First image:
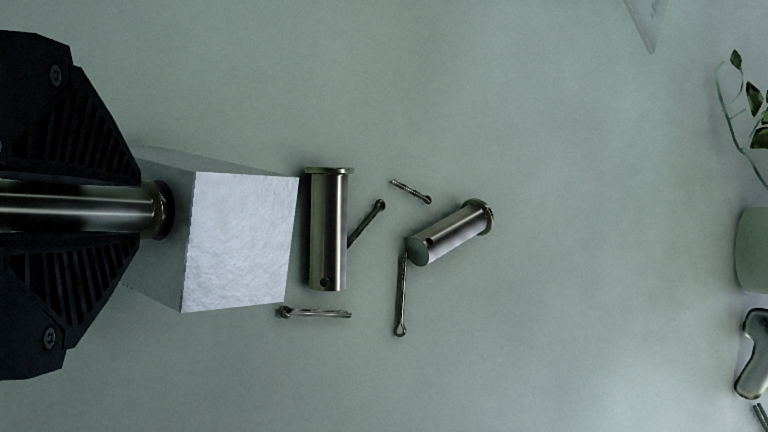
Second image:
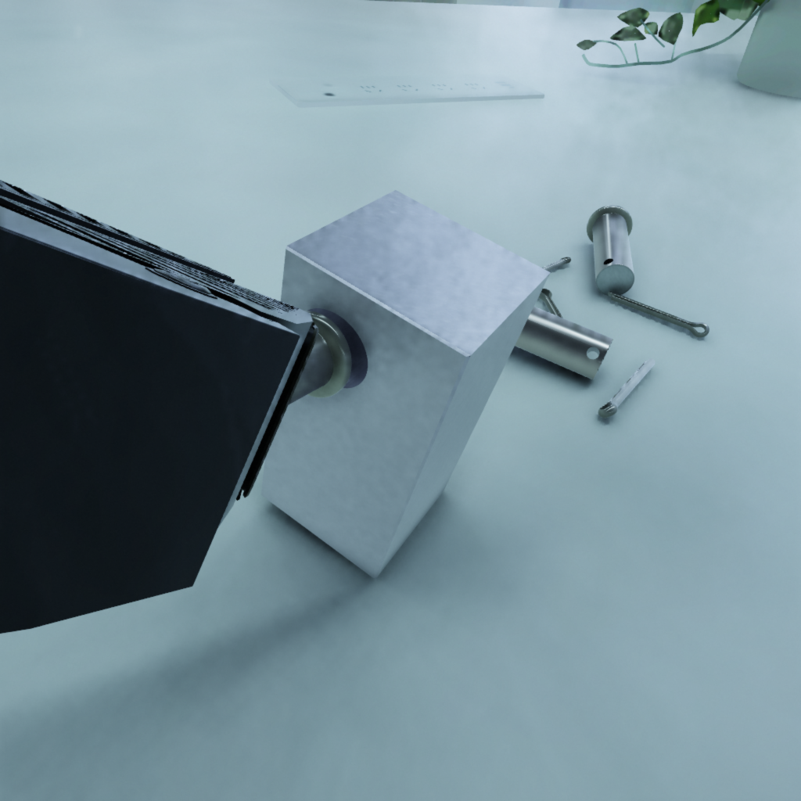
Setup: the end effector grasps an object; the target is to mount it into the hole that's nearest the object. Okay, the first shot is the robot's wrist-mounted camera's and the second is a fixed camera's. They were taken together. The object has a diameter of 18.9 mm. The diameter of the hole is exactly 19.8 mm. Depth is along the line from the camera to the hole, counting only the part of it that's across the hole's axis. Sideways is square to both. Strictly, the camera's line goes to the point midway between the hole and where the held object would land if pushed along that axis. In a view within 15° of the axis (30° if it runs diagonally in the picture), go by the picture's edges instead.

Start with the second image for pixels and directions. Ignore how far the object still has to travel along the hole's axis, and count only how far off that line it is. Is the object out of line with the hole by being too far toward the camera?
Yes
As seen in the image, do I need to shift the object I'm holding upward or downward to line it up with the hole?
downward
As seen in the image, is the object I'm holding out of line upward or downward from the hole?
upward
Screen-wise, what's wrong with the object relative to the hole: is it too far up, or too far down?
It's too far up on the screen.
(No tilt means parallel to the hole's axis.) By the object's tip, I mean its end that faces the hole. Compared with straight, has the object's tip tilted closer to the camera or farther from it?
Farther from the camera.
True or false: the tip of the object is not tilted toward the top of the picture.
True
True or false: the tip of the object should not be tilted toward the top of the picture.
False
